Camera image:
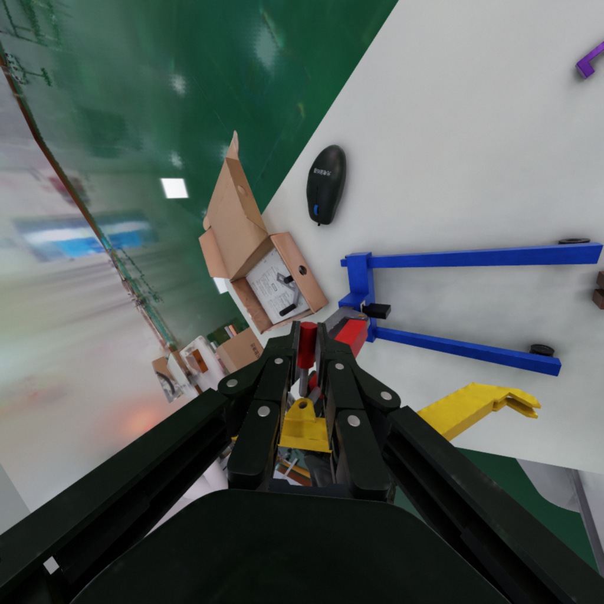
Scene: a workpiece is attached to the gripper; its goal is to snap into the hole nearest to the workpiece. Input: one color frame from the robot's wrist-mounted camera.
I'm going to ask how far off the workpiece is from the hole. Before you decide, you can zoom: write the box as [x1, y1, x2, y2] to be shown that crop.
[250, 340, 350, 440]
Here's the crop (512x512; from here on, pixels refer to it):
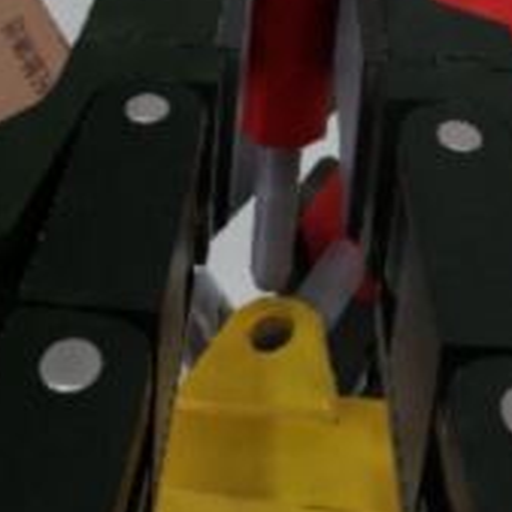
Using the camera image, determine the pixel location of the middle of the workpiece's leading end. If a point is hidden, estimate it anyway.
(269, 282)
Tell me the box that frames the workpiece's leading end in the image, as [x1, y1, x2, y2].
[251, 269, 287, 295]
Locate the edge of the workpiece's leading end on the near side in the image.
(272, 295)
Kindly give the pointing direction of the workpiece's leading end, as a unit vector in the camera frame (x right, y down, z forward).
[-0.07, 0.96, 0.26]
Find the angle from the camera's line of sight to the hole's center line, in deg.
43 degrees
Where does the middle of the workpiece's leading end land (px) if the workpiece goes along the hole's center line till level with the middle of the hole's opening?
(283, 340)
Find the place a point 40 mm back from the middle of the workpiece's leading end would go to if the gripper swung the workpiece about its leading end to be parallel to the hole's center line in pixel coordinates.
(213, 52)
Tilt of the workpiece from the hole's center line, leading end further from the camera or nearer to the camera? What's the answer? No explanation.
nearer
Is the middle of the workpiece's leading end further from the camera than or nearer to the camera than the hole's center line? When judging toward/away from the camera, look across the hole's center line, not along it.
nearer
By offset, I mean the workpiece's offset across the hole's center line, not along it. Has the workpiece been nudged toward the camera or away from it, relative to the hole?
Toward it
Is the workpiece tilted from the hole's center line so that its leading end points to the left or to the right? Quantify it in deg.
left, 15 degrees
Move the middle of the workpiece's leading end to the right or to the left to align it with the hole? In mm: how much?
left, 2 mm
